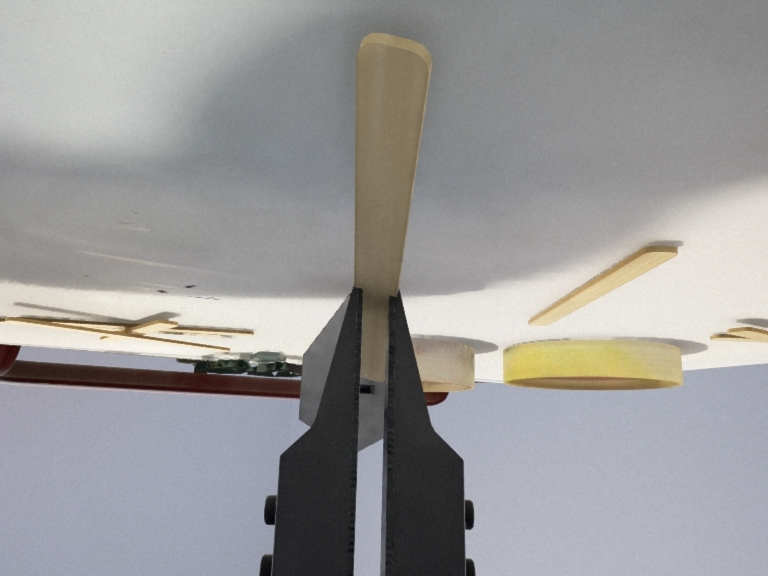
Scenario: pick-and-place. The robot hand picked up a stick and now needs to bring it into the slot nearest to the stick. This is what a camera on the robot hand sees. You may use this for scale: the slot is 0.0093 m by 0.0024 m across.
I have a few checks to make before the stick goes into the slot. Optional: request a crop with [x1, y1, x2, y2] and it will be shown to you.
[330, 320, 430, 420]
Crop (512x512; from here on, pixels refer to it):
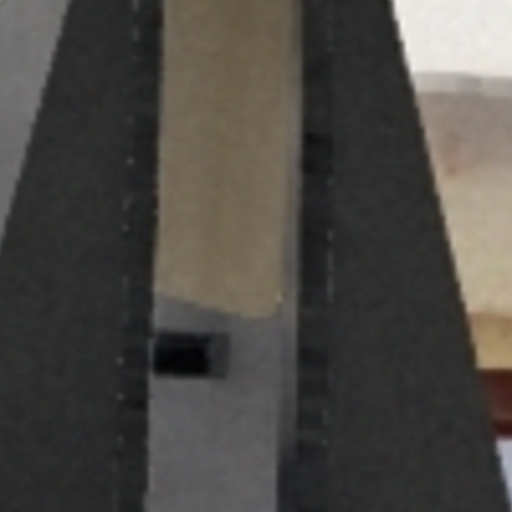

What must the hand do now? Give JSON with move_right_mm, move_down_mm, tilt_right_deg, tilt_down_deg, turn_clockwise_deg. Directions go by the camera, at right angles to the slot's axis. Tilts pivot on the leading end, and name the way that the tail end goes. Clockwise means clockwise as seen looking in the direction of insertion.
{"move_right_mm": -3.7, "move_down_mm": 1.7, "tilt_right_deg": 0, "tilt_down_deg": 14, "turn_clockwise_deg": -14}
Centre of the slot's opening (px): [134, 352]
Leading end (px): [201, 289]
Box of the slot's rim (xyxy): [56, 329, 211, 375]
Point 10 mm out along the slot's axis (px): [133, 341]
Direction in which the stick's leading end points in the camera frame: [-0.05, 0.46, 0.89]

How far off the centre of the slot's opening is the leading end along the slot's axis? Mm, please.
Can't tell exactly when looking along the axis: roughly 21 to 42 mm. A side view would settle it.
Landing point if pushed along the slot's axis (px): [194, 323]
